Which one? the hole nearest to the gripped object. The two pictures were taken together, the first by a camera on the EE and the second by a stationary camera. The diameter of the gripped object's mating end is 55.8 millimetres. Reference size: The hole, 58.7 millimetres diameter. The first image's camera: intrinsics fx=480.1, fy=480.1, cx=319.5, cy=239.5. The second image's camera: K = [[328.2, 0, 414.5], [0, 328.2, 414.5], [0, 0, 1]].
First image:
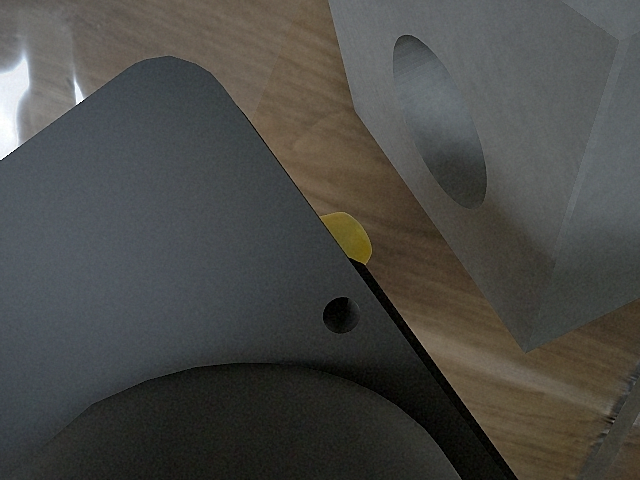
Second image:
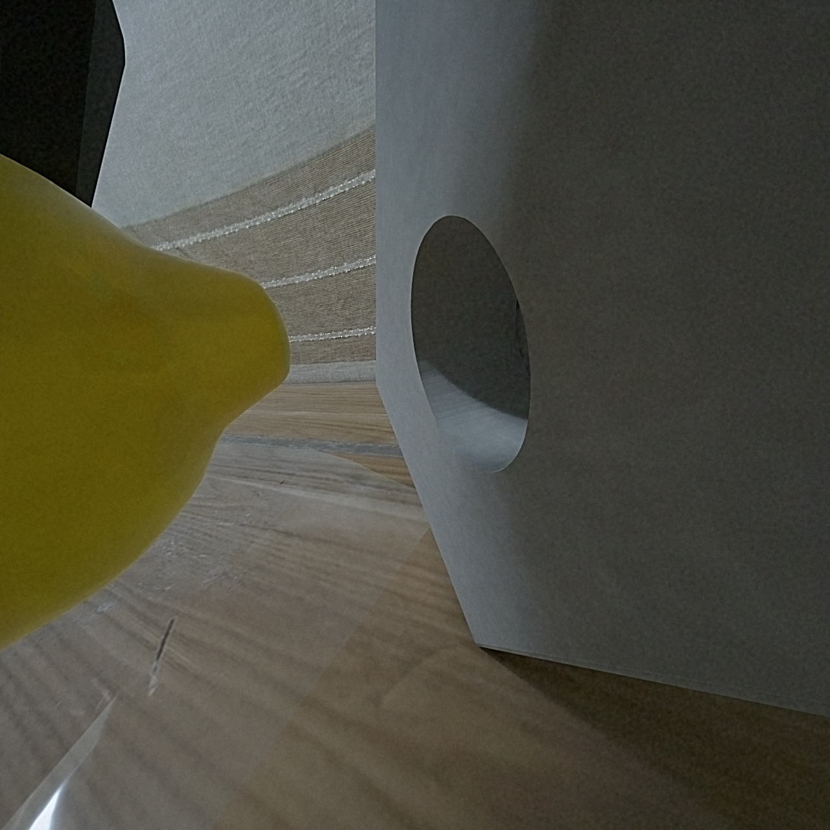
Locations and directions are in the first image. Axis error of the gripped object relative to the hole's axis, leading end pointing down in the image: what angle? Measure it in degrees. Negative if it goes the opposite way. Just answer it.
-10

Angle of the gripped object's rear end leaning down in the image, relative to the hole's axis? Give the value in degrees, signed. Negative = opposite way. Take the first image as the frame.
+10

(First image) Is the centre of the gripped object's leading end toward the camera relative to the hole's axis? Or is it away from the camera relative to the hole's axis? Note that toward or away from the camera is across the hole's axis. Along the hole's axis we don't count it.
toward

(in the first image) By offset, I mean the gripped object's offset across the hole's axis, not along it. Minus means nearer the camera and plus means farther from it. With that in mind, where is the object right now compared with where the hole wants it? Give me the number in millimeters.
-9.4 mm

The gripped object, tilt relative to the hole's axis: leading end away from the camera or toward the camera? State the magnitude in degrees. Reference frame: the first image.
4° toward

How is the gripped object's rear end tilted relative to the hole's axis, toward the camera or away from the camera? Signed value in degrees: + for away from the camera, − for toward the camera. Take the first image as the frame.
+4

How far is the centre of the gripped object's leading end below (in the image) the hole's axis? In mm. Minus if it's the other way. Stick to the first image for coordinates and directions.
+18.5

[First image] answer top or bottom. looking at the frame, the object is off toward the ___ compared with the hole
bottom
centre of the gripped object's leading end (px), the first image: (363, 228)
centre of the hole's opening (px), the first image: (435, 126)
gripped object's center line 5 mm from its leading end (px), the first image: (349, 237)
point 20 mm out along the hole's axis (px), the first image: (378, 154)
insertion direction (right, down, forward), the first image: [0.90, -0.44, 0.01]
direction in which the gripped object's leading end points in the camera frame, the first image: [0.81, -0.58, -0.06]
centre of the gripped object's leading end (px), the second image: (285, 329)
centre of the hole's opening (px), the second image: (453, 356)
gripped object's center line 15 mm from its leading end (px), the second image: (175, 351)
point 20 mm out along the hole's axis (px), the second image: (374, 373)
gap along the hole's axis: 35.6 mm
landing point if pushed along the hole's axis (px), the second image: (482, 295)
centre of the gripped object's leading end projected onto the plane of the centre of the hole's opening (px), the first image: (469, 176)
